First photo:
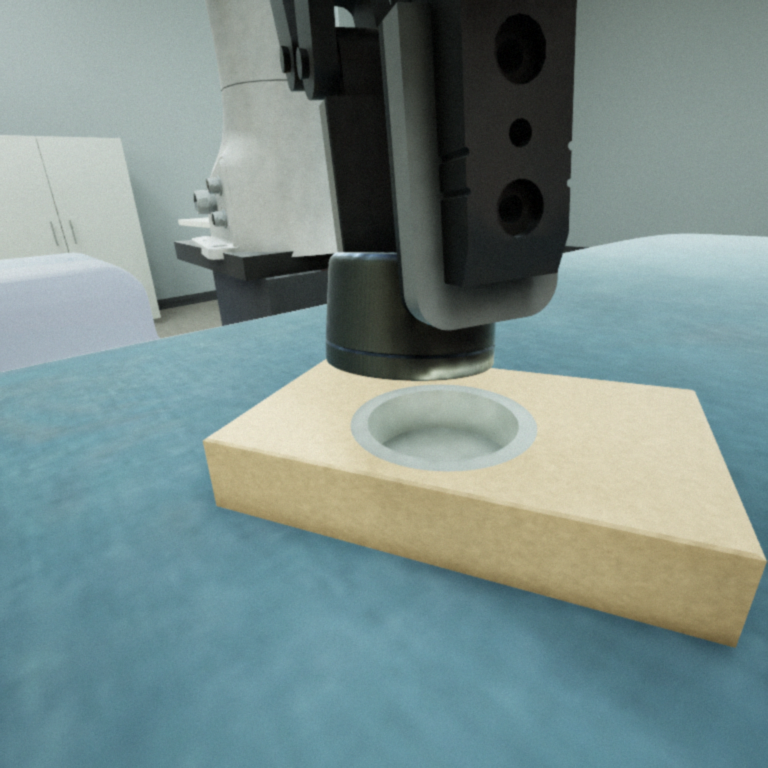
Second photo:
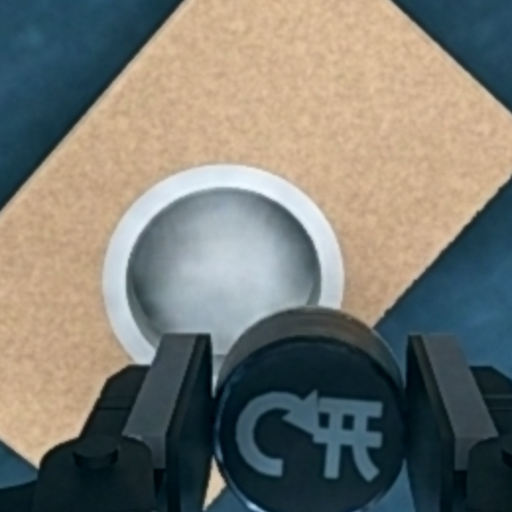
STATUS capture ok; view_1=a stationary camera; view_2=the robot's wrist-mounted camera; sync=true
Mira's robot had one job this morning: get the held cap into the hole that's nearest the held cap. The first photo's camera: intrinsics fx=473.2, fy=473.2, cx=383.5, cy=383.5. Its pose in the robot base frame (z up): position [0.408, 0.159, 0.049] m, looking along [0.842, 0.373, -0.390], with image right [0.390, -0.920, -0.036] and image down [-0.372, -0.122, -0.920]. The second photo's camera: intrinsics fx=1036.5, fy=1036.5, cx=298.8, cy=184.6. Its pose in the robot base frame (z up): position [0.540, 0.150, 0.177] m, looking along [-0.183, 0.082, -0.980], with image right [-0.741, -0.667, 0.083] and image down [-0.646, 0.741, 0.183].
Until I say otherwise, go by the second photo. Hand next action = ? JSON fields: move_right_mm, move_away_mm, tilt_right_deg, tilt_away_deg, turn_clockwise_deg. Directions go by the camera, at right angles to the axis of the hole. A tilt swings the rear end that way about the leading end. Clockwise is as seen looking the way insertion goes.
{"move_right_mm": -11.5, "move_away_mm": -15.1, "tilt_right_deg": 5, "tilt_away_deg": 6, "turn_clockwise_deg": 0}
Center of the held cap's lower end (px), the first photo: (408, 359)
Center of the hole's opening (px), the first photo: (441, 420)
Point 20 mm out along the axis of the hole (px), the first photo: (442, 339)
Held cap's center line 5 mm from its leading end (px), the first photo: (409, 333)
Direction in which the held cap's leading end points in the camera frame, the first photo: [-0.02, 0.96, 0.27]
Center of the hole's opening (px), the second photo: (224, 283)
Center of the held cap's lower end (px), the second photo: (310, 397)
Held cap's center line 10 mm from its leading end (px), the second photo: (309, 416)
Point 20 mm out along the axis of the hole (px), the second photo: (225, 317)
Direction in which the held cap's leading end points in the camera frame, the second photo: [0.02, -0.09, 1.00]
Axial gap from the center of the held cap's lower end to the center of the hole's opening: 21.7 mm
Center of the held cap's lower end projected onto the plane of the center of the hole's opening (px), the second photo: (299, 351)
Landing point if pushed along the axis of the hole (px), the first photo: (410, 460)

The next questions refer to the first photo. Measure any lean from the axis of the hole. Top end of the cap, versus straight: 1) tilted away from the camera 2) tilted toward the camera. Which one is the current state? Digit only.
1

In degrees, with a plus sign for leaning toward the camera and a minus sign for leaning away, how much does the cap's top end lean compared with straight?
-8°
